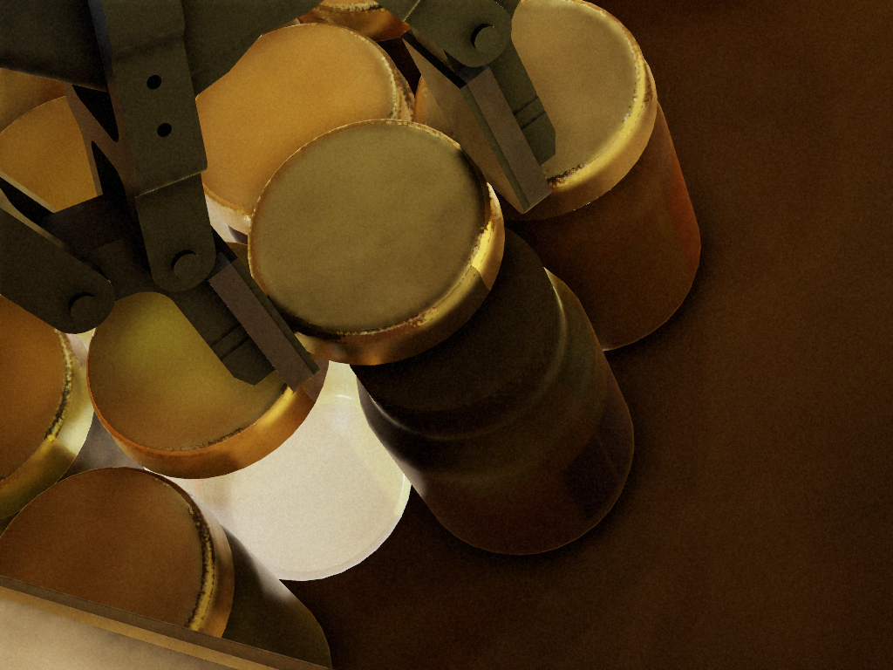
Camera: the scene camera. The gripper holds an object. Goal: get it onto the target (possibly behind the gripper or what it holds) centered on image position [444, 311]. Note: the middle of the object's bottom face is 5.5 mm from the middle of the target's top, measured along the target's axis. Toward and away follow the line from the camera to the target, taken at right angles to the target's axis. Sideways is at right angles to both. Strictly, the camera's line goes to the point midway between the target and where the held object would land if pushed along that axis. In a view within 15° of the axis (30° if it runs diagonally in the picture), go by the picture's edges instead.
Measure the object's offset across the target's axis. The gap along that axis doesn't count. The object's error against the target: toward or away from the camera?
Away
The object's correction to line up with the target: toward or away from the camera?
Toward
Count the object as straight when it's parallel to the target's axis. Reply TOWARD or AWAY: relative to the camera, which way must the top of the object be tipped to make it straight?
AWAY
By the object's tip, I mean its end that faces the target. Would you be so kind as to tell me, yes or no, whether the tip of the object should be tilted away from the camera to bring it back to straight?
No
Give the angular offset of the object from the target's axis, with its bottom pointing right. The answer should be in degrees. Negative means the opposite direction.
-1
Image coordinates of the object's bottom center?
x=380, y=250
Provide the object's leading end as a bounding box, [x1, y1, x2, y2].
[258, 139, 504, 366]
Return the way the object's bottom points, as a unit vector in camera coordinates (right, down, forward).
[0.22, 0.42, 0.88]
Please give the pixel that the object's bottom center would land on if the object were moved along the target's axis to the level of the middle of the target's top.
x=388, y=263
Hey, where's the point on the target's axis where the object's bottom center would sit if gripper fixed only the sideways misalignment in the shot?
x=436, y=298
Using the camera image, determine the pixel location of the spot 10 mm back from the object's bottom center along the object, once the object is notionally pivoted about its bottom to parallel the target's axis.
x=364, y=224
